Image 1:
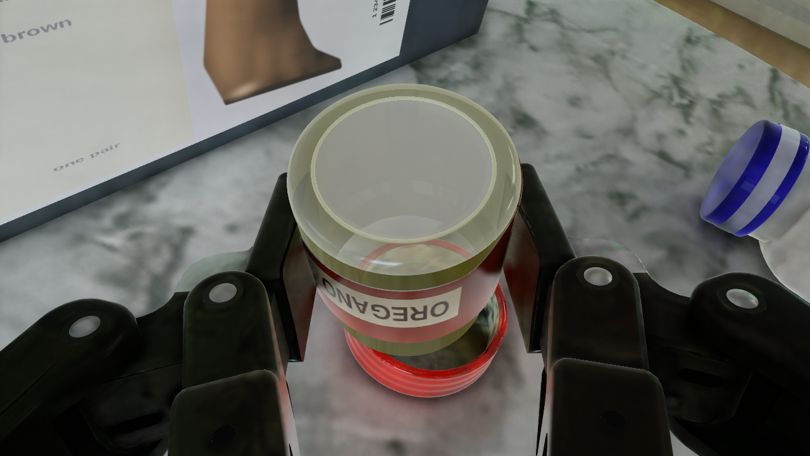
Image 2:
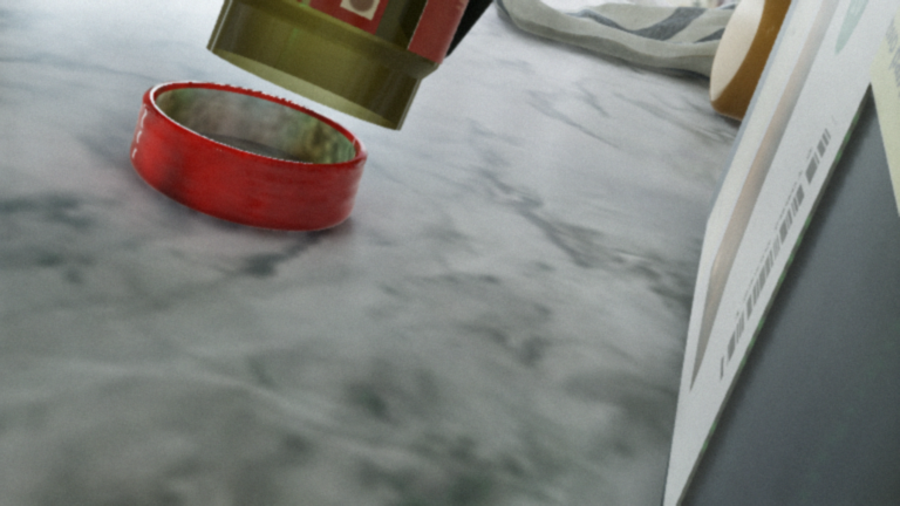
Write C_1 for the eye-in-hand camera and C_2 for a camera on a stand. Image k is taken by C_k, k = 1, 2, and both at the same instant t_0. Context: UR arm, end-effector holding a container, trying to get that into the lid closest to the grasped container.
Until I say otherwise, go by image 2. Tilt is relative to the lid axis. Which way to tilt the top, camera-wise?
Toward the camera.
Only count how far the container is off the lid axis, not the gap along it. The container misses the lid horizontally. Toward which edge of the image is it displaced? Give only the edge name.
right
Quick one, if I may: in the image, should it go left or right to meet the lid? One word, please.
left
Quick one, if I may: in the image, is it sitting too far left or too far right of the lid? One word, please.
right
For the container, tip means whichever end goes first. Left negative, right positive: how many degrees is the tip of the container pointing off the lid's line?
-7°
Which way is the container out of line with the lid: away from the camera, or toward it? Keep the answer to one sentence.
It is out of line away from the camera.
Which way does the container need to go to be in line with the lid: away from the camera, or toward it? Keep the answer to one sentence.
It needs to go toward the camera.
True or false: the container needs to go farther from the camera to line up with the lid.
False
